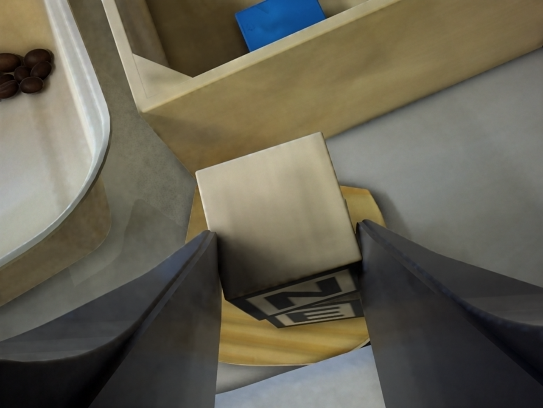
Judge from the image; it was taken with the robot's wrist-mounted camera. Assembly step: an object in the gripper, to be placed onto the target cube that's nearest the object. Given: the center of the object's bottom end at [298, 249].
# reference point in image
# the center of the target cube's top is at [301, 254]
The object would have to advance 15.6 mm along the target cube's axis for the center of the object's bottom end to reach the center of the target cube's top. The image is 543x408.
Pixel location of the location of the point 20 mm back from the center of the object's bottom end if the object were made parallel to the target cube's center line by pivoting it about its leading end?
[284, 227]
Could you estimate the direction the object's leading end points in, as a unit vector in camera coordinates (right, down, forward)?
[0.19, 0.32, 0.93]
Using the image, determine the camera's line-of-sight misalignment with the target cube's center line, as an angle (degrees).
16
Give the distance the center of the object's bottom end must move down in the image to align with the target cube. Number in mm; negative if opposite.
-2.5
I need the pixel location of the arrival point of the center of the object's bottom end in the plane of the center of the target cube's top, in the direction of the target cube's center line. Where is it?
[307, 263]
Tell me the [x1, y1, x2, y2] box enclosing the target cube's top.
[245, 196, 361, 314]
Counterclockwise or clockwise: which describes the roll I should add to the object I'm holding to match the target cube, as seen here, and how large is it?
Clockwise, 8°.
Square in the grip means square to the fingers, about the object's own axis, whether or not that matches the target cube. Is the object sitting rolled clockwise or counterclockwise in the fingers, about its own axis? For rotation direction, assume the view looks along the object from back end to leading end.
Counterclockwise
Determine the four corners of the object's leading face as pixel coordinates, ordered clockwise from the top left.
[231, 213], [336, 179], [371, 288], [258, 322]
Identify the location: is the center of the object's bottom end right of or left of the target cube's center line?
Right
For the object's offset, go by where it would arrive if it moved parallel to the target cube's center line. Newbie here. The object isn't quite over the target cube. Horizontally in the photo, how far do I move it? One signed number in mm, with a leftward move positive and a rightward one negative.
+1.6 mm
